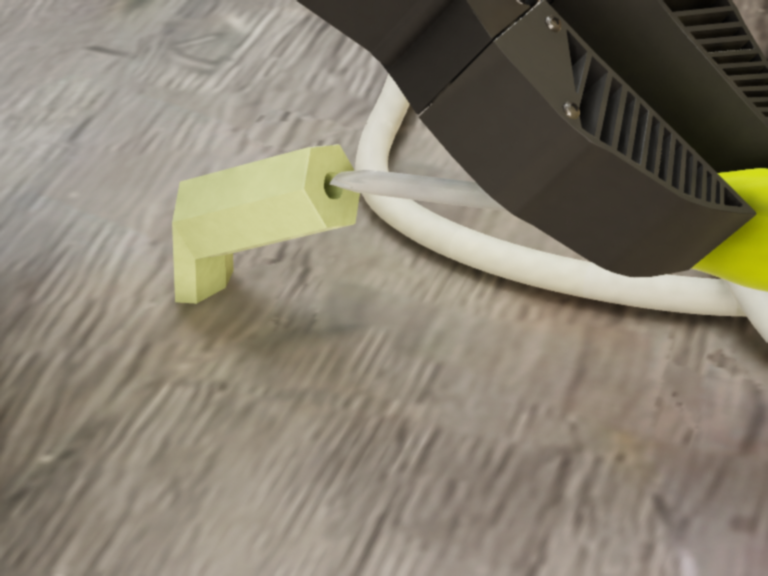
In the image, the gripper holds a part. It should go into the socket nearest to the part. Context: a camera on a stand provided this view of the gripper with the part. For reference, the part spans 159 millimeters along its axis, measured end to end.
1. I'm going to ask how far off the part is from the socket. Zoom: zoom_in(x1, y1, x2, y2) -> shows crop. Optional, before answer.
zoom_in(300, 100, 440, 240)
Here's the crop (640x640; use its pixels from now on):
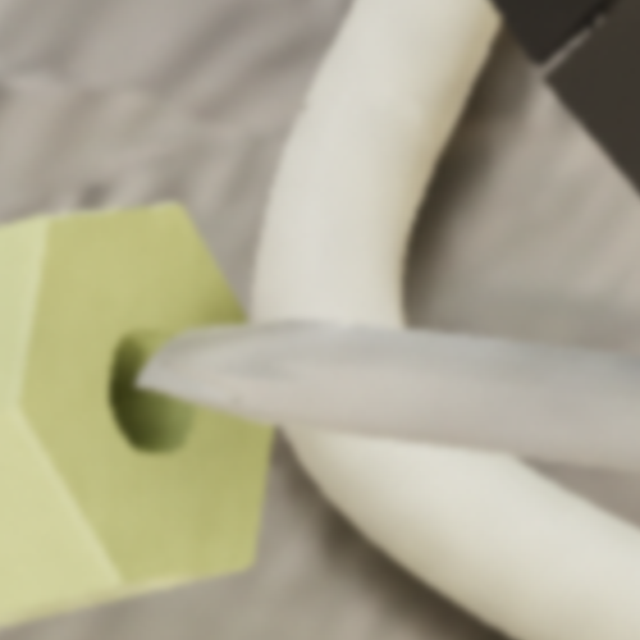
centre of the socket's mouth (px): (152, 391)
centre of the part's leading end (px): (161, 356)
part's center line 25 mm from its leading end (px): (589, 407)
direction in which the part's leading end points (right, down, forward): [-0.86, -0.12, 0.50]
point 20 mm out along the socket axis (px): (459, 313)
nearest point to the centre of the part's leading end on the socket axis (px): (170, 386)
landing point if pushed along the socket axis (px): (142, 361)

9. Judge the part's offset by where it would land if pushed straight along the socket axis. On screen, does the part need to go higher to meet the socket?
No

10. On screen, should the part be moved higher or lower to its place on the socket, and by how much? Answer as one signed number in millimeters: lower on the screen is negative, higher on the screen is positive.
-1.6 mm

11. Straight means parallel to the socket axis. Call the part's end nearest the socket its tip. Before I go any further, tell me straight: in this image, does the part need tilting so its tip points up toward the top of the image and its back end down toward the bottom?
No
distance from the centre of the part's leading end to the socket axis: 1.6 mm
